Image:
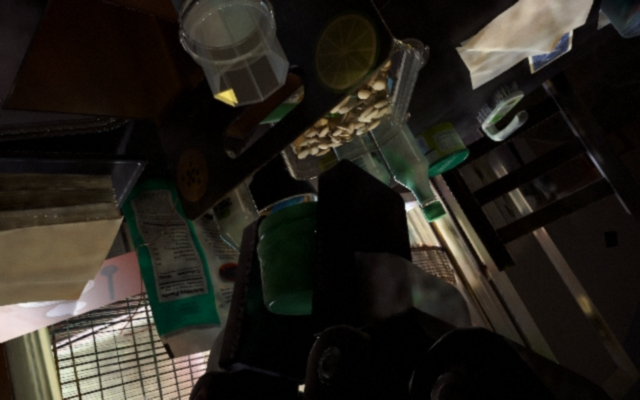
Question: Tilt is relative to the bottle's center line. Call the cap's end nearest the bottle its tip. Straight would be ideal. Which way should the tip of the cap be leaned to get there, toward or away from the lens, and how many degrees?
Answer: Toward the lens, 11°

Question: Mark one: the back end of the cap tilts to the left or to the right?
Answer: left

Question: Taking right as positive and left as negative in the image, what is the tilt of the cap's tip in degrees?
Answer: 13°

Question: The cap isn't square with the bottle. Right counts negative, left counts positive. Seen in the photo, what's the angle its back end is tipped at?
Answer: 13°

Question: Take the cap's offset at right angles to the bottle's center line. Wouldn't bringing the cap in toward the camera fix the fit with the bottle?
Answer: Yes

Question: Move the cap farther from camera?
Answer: No
